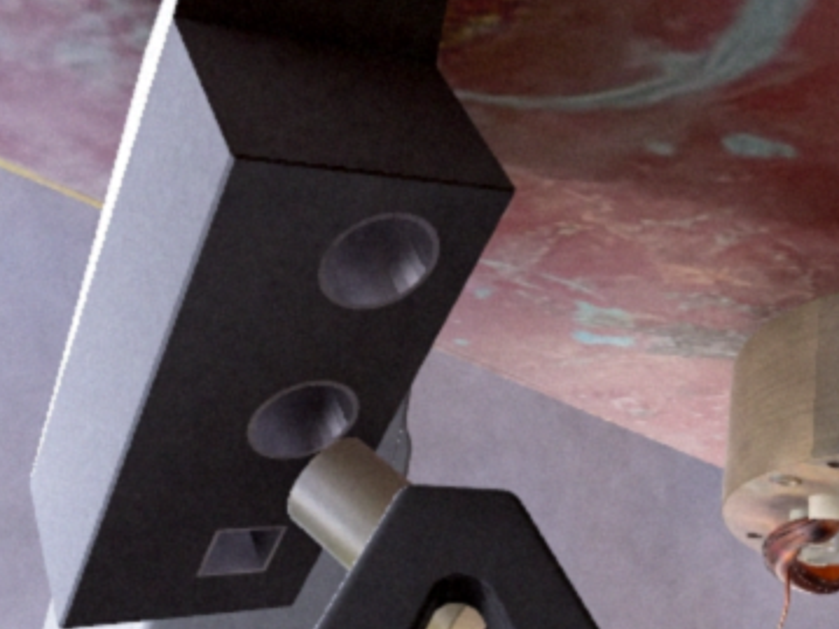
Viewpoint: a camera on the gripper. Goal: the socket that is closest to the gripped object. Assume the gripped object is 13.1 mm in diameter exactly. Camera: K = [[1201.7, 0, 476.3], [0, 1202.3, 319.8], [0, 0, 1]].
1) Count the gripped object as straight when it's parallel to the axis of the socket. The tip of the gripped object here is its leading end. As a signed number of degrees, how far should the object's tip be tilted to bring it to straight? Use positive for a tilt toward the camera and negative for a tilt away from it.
-6°

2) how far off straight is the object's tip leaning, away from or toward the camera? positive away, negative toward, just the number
-6°

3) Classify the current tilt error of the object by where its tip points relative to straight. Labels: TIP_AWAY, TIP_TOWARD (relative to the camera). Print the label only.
TIP_TOWARD

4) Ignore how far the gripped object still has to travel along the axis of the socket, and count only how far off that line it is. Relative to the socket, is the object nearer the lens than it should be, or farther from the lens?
Nearer

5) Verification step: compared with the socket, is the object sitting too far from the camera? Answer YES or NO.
NO

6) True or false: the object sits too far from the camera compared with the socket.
False

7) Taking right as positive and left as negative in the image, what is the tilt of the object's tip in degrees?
-24°

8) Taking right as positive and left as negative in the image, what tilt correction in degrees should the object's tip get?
24°

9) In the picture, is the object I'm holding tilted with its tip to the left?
Yes
